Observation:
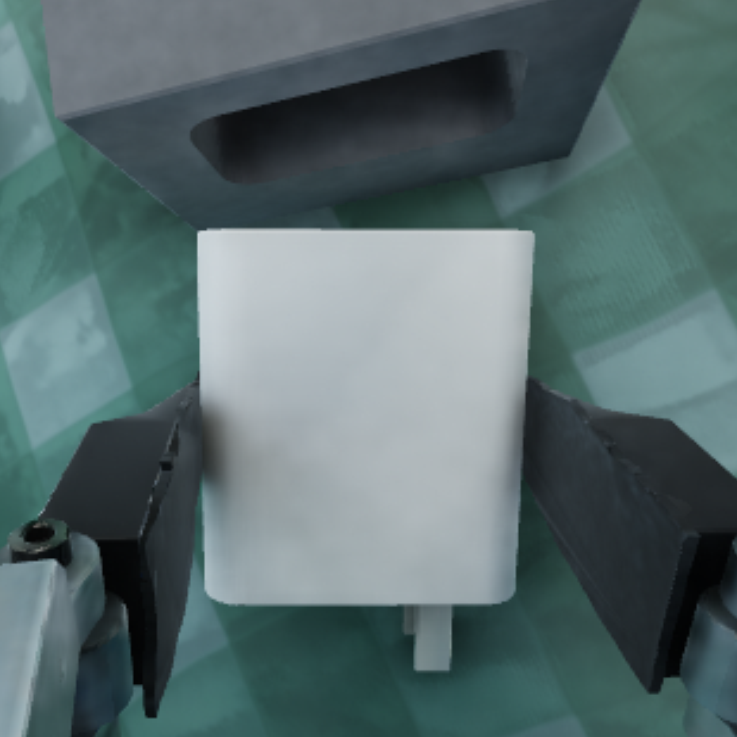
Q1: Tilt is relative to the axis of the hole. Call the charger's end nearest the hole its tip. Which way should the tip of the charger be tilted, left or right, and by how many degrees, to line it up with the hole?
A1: Left, 10 degrees
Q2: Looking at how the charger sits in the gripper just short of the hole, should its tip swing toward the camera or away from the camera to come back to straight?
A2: Its tip should swing 13° away from the camera.
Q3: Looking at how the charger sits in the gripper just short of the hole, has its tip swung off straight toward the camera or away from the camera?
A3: Its tip has swung 13° toward the camera.
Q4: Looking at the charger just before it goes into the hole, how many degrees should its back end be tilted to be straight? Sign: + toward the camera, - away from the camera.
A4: +13°
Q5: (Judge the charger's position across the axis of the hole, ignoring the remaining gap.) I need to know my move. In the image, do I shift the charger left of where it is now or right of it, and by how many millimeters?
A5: Right of it, 2.3 mm
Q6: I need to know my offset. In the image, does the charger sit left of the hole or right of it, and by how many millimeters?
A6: Left of it, 2.3 mm
